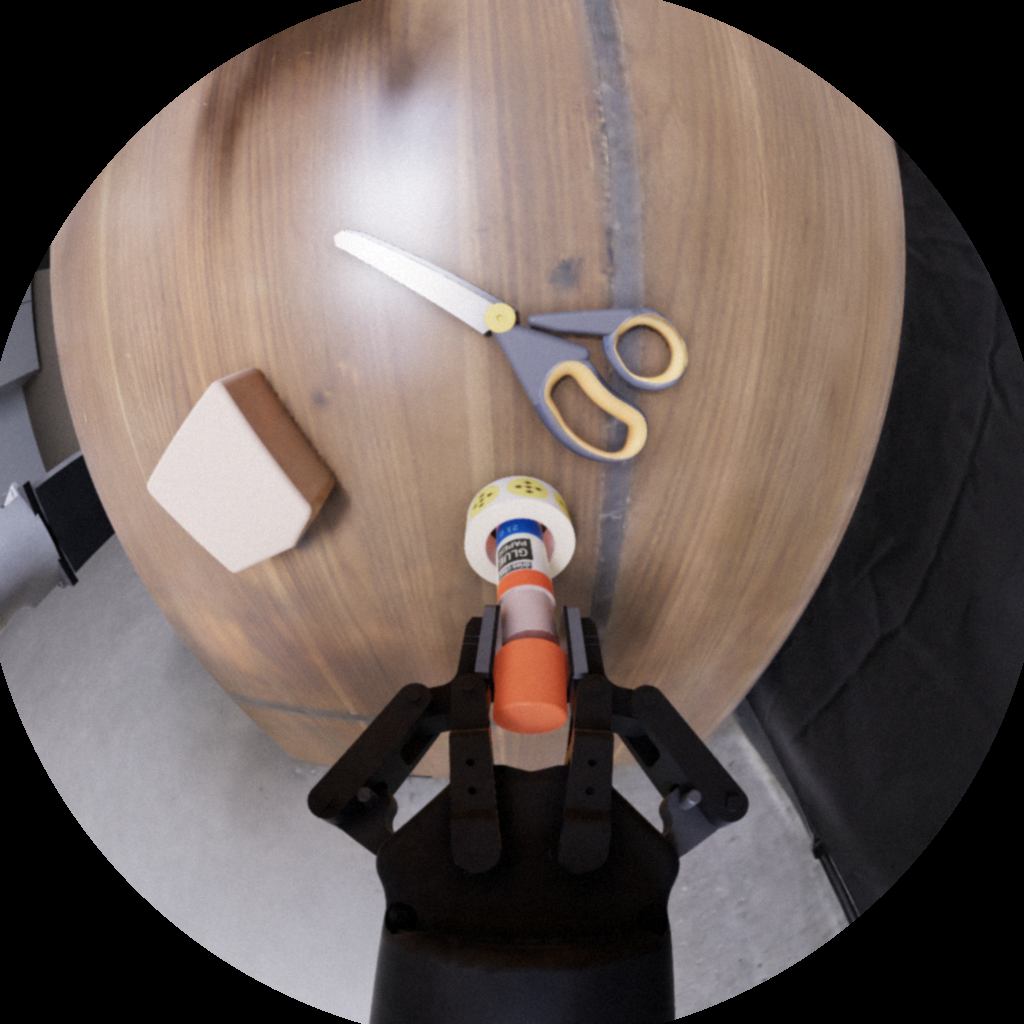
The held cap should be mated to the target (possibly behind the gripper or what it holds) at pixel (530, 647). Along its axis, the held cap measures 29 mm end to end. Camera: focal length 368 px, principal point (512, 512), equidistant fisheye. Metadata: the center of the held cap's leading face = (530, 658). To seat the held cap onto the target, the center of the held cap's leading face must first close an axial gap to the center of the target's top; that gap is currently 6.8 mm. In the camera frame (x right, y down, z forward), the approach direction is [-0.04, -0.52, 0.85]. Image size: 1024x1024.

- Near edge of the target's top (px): (529, 629)
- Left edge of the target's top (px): (502, 650)
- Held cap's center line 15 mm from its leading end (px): (530, 689)
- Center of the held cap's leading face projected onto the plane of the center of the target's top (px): (529, 645)

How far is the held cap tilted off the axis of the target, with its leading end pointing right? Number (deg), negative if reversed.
5

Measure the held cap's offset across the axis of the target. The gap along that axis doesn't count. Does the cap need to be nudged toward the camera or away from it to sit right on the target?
Away from it

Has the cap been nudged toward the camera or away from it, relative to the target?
Toward it

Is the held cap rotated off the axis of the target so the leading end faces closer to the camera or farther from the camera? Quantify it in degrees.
0 degrees

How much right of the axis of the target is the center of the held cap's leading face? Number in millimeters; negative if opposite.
-0.4
